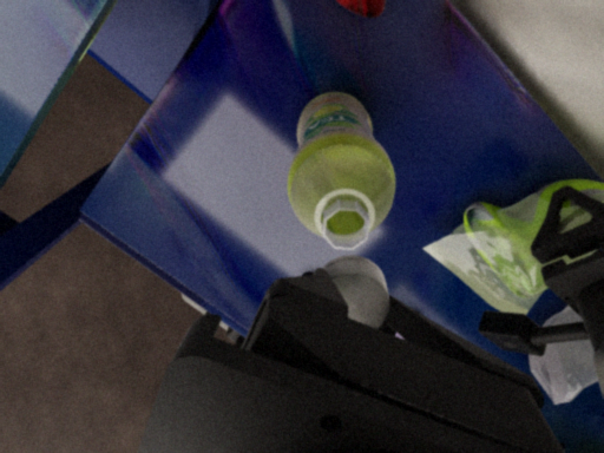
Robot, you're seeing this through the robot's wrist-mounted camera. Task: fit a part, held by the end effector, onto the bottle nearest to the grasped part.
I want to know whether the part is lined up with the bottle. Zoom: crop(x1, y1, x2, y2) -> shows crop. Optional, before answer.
crop(240, 170, 430, 360)
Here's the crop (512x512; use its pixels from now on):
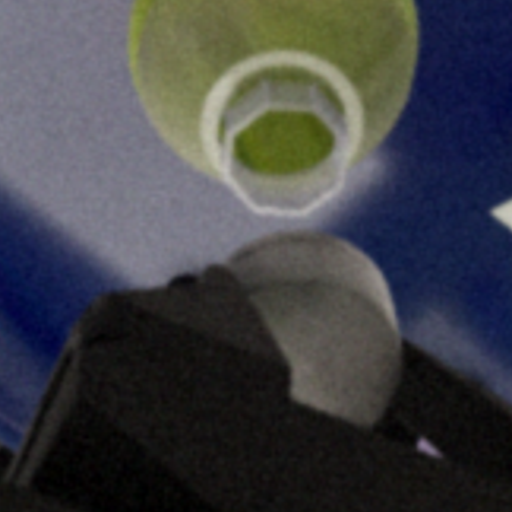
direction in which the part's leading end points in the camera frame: [0.06, -0.37, 0.93]
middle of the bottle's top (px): (285, 160)
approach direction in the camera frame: [0.05, -0.44, 0.90]
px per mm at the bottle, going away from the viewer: 4.8
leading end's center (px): (296, 315)
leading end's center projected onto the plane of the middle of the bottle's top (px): (287, 214)
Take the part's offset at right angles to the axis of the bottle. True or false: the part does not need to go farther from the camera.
True
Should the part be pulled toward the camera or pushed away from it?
pulled
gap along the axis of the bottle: 33.7 mm
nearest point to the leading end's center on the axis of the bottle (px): (294, 255)
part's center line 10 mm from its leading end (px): (300, 348)
